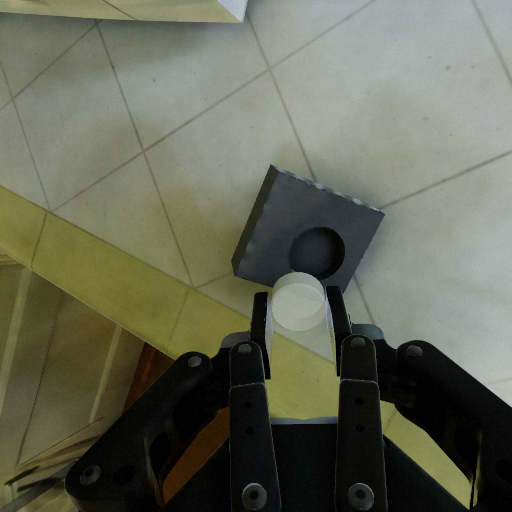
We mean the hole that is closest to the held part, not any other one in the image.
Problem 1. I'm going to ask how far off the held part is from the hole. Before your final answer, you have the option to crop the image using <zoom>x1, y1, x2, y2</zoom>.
<zoom>170, 160, 380, 370</zoom>
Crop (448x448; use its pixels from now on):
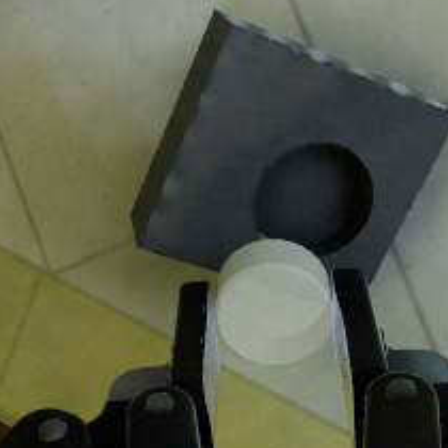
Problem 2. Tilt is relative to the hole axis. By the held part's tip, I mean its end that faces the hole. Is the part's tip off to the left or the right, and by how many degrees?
The right, 13°
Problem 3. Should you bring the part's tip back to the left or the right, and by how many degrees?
The left, 13°
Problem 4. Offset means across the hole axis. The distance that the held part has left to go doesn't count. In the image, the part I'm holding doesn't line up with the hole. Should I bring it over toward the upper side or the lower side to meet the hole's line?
upper
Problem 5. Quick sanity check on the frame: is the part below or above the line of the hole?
Below
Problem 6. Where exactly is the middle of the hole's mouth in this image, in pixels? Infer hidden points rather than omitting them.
x=313, y=202
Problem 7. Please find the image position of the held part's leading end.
x=272, y=290
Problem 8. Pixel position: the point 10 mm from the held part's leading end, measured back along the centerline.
x=273, y=311
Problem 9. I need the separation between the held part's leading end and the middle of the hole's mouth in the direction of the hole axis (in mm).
6 mm
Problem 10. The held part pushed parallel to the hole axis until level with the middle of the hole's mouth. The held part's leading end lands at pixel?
x=266, y=278
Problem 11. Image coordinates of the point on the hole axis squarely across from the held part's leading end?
x=320, y=212
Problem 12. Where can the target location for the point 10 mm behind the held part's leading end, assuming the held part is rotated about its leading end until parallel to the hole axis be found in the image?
x=283, y=310
